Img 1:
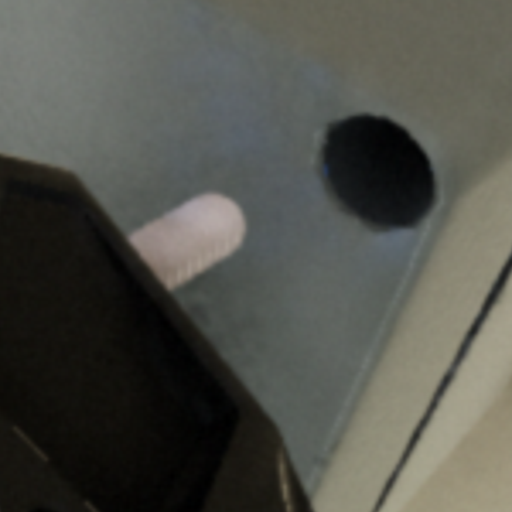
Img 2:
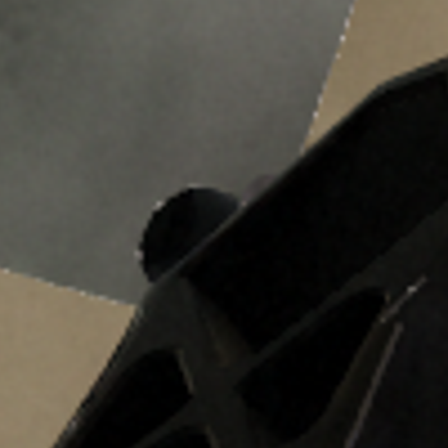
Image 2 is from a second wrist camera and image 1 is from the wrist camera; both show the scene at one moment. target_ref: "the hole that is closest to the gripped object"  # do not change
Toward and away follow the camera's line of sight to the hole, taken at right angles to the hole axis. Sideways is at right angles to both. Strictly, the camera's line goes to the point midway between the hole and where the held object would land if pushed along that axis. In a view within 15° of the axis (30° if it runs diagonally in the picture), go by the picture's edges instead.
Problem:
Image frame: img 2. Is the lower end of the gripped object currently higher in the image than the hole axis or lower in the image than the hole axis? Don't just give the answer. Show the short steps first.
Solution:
Leading end at (262, 204), hole at (199, 247)
Gap along the axis ≈ 9.2 mm
Pushed straight in, it lands at (198, 172)
Its miss has a component of 65.1 px toward the top of the picture
Scale that way ≈ 14.87 px/mm
Offset = 65.1 / 14.87 = 4.4 mm
Answer: Higher
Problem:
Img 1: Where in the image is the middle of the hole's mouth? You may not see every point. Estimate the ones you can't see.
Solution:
(373, 174)
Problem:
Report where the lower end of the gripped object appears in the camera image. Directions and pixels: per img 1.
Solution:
(224, 219)
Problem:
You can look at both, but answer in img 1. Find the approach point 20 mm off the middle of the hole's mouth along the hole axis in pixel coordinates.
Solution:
(190, 322)
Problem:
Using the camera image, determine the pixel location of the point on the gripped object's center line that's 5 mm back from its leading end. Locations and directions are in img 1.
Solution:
(173, 249)
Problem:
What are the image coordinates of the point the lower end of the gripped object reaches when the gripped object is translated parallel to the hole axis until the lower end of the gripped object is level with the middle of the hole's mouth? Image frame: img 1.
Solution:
(303, 159)
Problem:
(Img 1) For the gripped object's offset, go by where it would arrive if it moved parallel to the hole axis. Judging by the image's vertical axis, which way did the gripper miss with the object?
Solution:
Up
